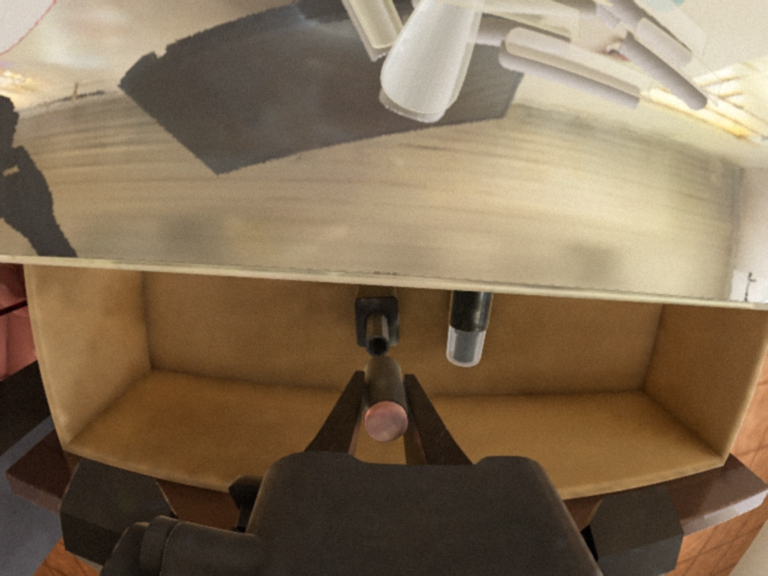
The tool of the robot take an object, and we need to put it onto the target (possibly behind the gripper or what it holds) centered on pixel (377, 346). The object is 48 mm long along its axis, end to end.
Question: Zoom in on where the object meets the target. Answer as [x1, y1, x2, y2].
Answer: [310, 310, 440, 440]
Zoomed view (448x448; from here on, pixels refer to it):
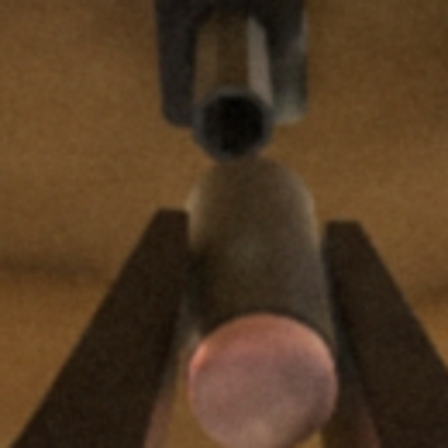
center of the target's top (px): [232, 124]
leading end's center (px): [249, 215]
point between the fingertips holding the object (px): [242, 240]
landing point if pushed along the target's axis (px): [246, 146]
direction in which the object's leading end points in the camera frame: [-0.03, -0.20, 0.98]

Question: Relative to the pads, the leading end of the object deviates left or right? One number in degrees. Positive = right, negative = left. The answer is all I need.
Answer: 0

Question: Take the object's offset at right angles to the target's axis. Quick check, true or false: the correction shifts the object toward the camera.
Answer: True

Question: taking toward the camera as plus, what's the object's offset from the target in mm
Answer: -4 mm
